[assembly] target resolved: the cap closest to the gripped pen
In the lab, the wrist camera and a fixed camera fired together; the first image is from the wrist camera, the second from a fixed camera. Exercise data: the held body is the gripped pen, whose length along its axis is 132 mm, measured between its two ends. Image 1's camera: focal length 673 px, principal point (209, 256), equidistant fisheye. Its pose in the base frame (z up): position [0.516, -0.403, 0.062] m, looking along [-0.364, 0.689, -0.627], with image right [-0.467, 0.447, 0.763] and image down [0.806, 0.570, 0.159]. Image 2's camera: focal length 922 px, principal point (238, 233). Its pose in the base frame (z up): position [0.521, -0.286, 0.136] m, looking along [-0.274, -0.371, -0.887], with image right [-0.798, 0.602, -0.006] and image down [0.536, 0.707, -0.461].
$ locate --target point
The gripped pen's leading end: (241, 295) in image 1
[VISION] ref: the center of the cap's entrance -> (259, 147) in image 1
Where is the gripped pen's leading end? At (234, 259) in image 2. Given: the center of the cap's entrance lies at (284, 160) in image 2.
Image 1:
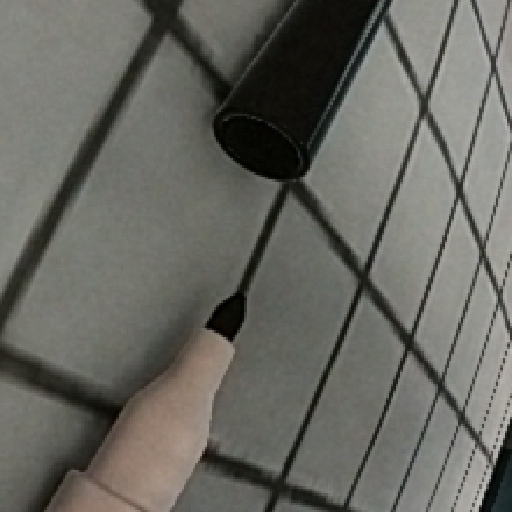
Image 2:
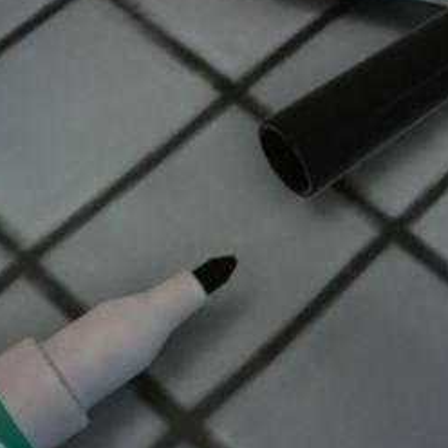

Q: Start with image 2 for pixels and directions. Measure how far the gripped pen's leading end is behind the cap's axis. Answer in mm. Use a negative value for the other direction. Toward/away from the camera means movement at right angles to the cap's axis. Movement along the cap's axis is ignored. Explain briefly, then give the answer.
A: Image 2: leading end at (234, 259), cap at (284, 160)
Image 1: leading end at (241, 295), cap at (259, 147)
Let g be the gap along the axis, d the offset away from image 2's camera, and s the offset downward in image 2
s ≈ 8.6 mm
In image 2 it looks 14.5 mm out along the axis: 0.94 g + 0.35 d - 0.01 s = 14.5
In image 1 it looks 8.1 mm across the axis (right is positive): -0.94 d + 0.35 s = 8.1
Solving: g = 17.5 mm, d = -5.4 mm
Final answer: -5.4

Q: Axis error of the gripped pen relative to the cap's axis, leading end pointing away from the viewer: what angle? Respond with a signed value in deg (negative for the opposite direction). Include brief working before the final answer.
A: If it were straight, the gripped pen would be seen about 75° from end-on
It's seen about 76° from end-on
Its tail end leans 76 - 75 = 1° away from the viewer, so its leading end points toward the viewer
Final answer: -1

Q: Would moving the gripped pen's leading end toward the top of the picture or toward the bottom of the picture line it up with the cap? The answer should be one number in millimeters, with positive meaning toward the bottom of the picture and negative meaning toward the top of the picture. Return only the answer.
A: -8.6
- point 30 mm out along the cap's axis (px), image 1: (150, 332)
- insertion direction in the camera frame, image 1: [0.47, -0.81, 0.36]
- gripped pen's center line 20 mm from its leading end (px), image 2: (126, 334)
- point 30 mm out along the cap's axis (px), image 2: (132, 260)
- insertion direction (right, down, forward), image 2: [0.80, -0.54, 0.27]
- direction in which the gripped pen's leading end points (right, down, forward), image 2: [0.80, -0.54, 0.25]
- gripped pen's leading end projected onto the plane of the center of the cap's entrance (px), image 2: (324, 198)
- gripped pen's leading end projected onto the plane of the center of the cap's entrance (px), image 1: (295, 195)

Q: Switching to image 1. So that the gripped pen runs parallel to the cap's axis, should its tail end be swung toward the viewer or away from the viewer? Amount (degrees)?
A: 1° toward
